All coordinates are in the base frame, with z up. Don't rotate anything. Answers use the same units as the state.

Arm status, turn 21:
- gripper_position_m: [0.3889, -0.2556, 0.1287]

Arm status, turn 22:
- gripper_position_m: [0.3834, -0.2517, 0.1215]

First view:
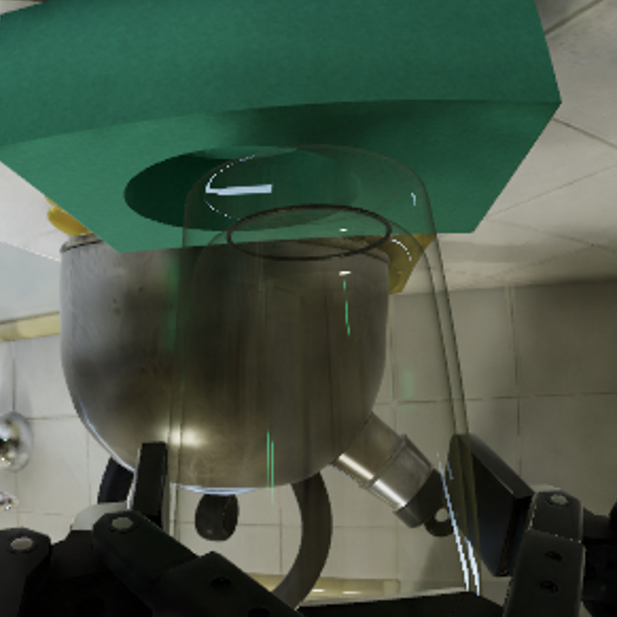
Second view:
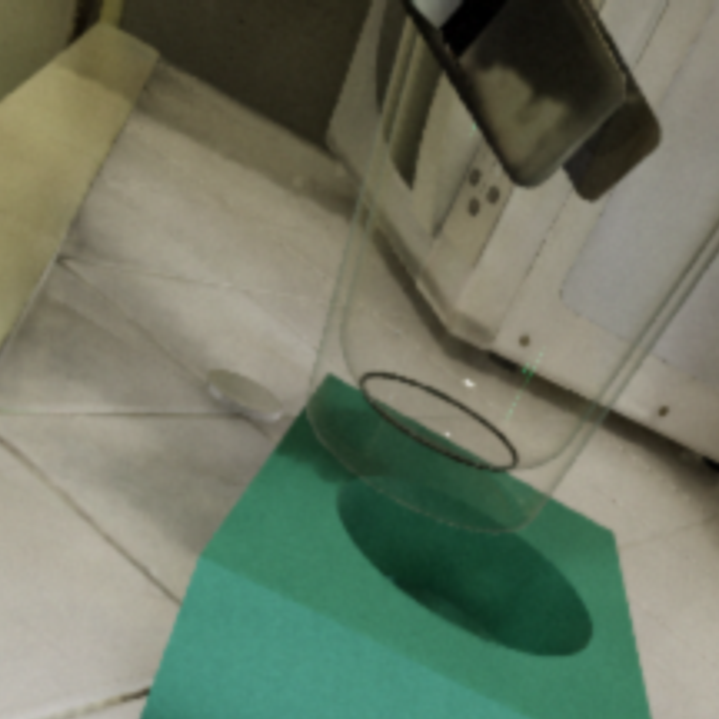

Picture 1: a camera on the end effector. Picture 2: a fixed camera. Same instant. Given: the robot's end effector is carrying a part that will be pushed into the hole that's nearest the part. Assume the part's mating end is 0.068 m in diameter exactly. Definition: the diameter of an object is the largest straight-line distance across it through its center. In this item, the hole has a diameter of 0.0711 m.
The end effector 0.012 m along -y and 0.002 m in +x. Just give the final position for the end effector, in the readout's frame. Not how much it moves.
[0.3854, -0.2637, 0.1215]
